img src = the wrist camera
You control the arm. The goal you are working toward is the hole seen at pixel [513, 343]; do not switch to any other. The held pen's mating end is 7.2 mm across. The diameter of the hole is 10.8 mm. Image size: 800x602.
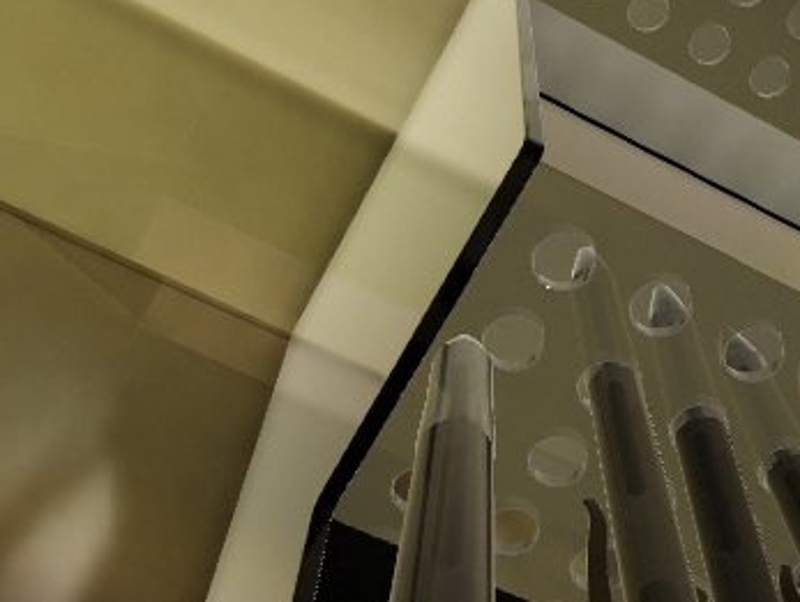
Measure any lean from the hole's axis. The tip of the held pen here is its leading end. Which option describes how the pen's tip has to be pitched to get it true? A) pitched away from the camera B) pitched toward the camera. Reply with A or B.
B
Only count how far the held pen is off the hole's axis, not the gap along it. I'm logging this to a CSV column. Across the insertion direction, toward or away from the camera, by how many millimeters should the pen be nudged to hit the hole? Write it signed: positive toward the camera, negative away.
-2
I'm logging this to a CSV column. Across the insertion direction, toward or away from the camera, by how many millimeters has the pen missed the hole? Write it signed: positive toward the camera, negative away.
2
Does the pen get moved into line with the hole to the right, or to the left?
right
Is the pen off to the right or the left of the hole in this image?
The left
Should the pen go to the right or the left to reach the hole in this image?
The right
